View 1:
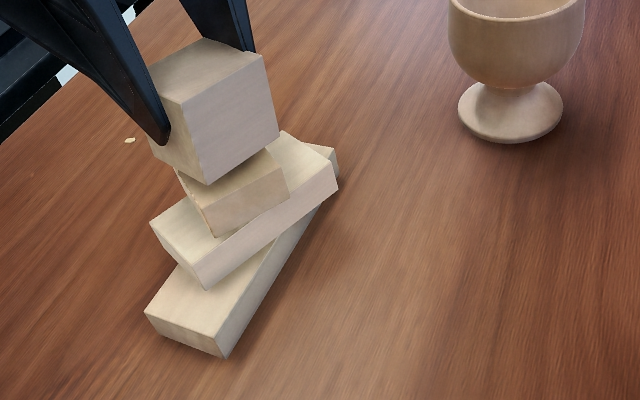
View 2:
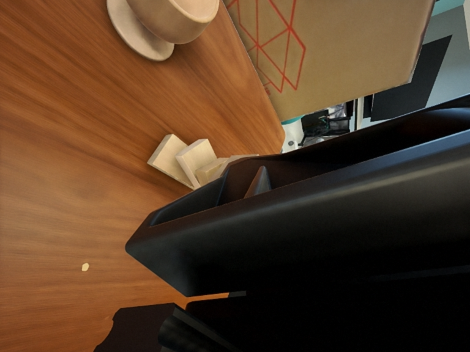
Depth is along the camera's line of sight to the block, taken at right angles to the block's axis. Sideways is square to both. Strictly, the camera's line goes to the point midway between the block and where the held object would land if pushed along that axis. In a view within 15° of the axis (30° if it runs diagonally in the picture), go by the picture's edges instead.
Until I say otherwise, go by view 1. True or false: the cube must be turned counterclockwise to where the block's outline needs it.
False
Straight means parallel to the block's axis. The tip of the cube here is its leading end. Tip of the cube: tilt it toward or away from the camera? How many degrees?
Away, 6°
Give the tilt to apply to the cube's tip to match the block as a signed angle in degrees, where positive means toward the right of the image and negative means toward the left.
+4°
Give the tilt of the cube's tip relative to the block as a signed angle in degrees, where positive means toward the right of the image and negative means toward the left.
-4°
